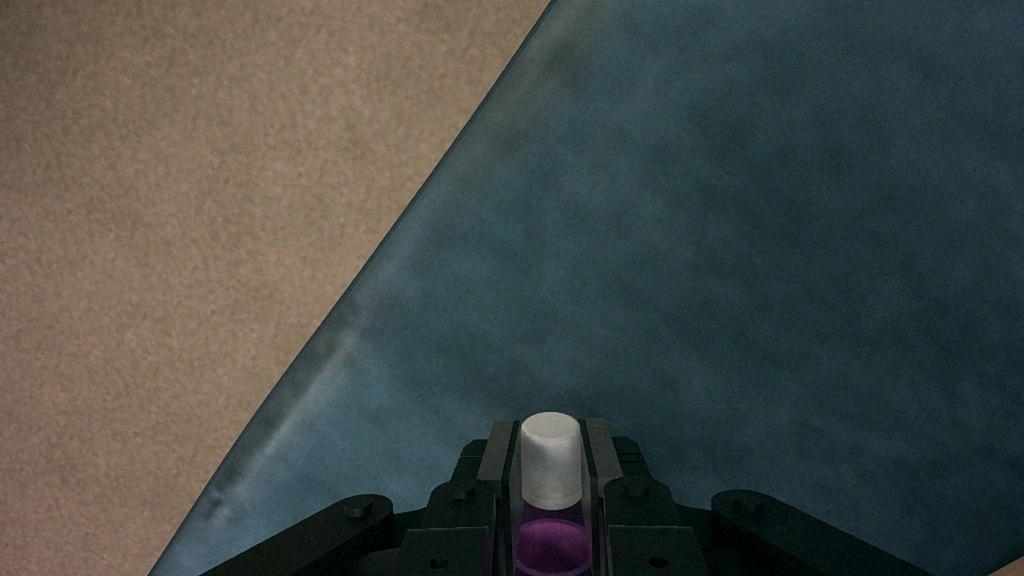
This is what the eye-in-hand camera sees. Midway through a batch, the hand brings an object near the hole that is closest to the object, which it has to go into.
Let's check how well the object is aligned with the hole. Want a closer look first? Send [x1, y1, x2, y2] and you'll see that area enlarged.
[450, 326, 700, 576]
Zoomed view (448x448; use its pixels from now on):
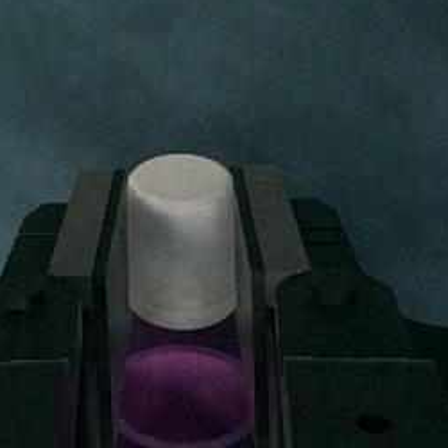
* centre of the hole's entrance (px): [183, 394]
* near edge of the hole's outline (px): [183, 443]
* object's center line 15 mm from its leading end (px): [180, 201]
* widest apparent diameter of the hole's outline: 142 px
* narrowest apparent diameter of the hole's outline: 90 px
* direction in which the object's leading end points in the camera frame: [0.03, 0.95, 0.30]
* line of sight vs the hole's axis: 54°
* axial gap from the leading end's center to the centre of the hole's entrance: 1.4 cm
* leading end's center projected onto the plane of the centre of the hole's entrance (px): [183, 379]
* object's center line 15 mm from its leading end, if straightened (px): [181, 196]

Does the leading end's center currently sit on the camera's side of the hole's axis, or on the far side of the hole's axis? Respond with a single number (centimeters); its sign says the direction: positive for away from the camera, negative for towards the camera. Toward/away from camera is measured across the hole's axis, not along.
+0.4

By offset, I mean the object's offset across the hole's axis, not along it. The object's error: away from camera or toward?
Away from the camera.

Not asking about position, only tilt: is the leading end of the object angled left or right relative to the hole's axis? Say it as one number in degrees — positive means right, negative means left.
0

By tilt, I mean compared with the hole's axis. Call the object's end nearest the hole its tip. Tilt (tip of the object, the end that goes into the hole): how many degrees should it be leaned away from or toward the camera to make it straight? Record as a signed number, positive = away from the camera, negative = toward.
-5°

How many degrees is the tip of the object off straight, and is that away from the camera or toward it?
5°, away from the camera
